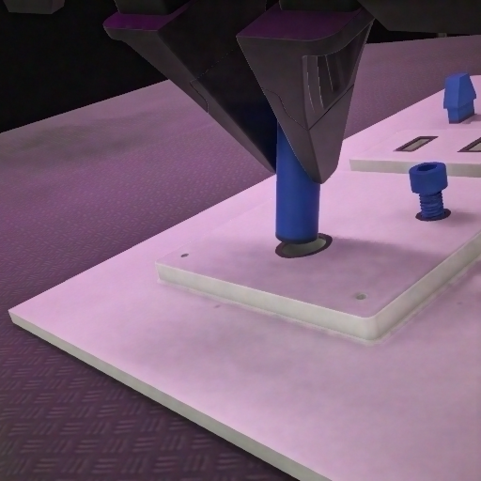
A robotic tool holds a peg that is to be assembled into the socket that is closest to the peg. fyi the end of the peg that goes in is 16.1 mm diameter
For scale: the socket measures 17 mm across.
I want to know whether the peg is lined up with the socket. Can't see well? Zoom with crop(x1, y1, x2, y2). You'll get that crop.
crop(240, 130, 380, 270)
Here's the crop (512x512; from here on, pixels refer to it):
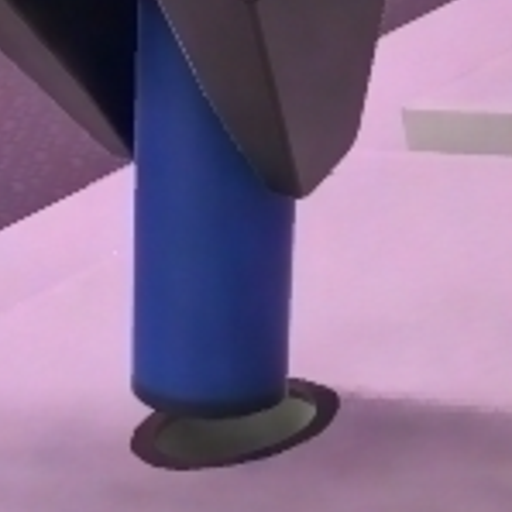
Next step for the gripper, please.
Tilt the peg's top 13° to the left, pivoting on its bottom. Move the peg 2 mm to the right and 3 mm nearer to the camera. Then push it straight in.
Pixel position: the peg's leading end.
[208, 392]
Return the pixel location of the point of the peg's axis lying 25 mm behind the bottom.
[215, 159]
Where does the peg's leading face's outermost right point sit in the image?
[286, 392]
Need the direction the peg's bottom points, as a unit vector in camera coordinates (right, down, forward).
[0.01, 0.93, 0.37]
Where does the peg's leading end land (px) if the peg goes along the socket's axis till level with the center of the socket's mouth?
[214, 417]
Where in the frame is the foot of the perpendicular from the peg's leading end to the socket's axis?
[228, 398]
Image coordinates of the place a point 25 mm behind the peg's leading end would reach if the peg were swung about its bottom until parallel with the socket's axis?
[157, 165]
